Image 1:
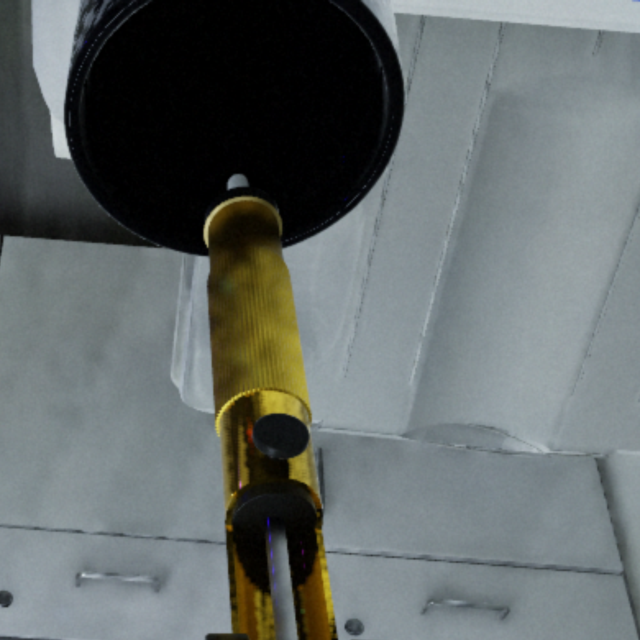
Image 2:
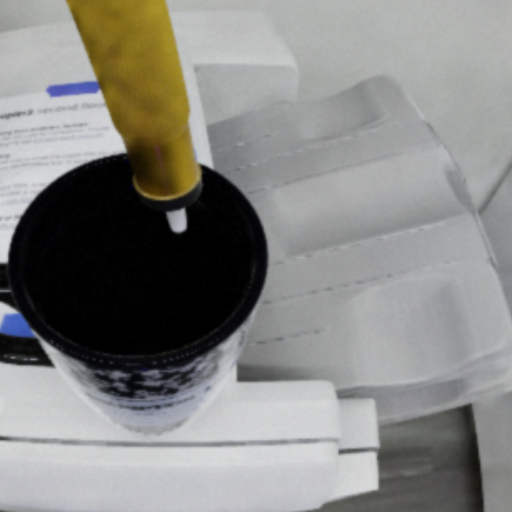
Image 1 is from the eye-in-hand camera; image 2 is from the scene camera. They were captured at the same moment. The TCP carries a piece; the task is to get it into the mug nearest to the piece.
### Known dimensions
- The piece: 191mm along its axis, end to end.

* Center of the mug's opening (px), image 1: (230, 131)
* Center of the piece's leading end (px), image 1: (237, 182)
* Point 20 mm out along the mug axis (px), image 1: (229, 180)
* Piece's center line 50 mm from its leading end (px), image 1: (249, 293)
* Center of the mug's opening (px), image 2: (135, 241)
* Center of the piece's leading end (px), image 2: (179, 226)
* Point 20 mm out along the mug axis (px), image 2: (129, 200)
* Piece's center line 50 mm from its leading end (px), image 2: (147, 100)
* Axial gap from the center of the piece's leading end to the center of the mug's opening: 1.6 mm
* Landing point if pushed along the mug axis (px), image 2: (179, 229)
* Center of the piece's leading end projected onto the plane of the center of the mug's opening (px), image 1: (237, 178)
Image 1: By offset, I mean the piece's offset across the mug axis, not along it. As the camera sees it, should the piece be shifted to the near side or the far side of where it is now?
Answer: the near side
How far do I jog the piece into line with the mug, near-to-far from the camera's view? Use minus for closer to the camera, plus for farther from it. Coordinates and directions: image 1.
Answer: -14.9 mm
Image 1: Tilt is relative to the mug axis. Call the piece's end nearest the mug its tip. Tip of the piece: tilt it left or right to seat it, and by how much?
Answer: Right by 3.2°
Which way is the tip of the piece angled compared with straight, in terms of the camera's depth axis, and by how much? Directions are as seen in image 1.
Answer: Away from the camera, 7.5°
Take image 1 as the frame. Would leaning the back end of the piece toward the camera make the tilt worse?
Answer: Yes
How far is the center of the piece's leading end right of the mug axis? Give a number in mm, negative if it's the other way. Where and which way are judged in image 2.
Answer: 14.5
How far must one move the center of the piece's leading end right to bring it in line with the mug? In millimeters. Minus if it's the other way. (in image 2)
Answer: -14.5
